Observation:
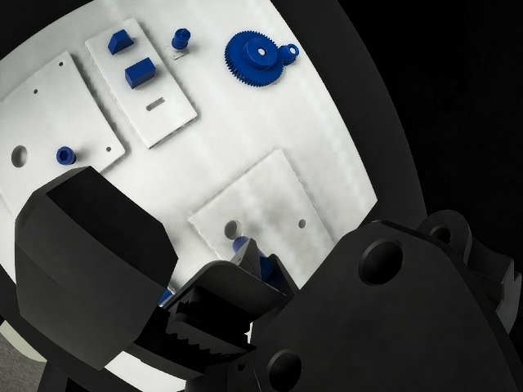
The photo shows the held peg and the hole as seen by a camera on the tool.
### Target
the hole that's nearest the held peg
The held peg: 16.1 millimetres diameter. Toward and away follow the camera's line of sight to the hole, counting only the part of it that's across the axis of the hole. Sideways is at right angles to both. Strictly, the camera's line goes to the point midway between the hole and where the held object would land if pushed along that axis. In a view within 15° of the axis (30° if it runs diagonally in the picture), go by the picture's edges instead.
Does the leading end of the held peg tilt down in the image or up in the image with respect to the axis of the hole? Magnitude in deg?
Can't tell exactly from this view: probably between 35 degrees up and 5 degrees up. A closer look or another angle would help.
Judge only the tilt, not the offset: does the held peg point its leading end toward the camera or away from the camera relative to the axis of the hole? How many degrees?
Hard to tell from this view: probably between 4 degrees away and 34 degrees away. I'd look again from closer, or from another side.
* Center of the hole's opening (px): (233, 230)
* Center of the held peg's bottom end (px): (242, 245)
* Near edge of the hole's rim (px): (225, 225)
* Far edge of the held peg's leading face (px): (250, 250)
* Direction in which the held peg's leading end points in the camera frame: [-0.29, -0.09, 0.95]
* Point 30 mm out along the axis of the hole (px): (249, 237)
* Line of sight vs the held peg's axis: 21 degrees
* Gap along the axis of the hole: 1.8 cm
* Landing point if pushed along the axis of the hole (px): (233, 240)
